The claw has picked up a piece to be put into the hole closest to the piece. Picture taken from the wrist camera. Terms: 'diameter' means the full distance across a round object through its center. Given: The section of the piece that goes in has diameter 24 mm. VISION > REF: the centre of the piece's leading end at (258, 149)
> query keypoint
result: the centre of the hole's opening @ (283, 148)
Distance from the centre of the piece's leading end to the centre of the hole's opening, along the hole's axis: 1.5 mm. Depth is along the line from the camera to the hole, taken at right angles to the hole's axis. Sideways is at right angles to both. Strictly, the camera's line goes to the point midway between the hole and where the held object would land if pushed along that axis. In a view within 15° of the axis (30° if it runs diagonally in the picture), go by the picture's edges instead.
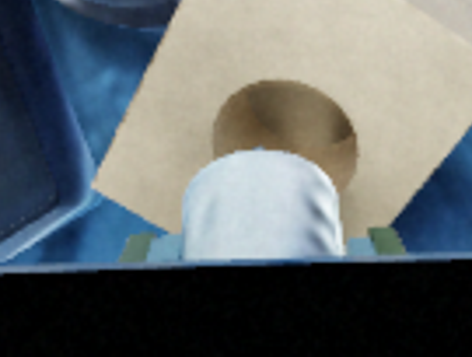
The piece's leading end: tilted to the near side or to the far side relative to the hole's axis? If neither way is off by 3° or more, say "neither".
Near side
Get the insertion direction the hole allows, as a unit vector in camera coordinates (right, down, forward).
[0.17, -0.58, 0.80]
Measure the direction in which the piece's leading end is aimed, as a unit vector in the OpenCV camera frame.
[-0.07, -0.74, 0.67]
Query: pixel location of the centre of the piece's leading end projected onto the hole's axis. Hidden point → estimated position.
(282, 152)
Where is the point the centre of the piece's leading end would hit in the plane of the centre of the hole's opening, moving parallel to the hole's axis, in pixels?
(260, 145)
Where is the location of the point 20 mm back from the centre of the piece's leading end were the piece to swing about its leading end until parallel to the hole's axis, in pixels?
(227, 215)
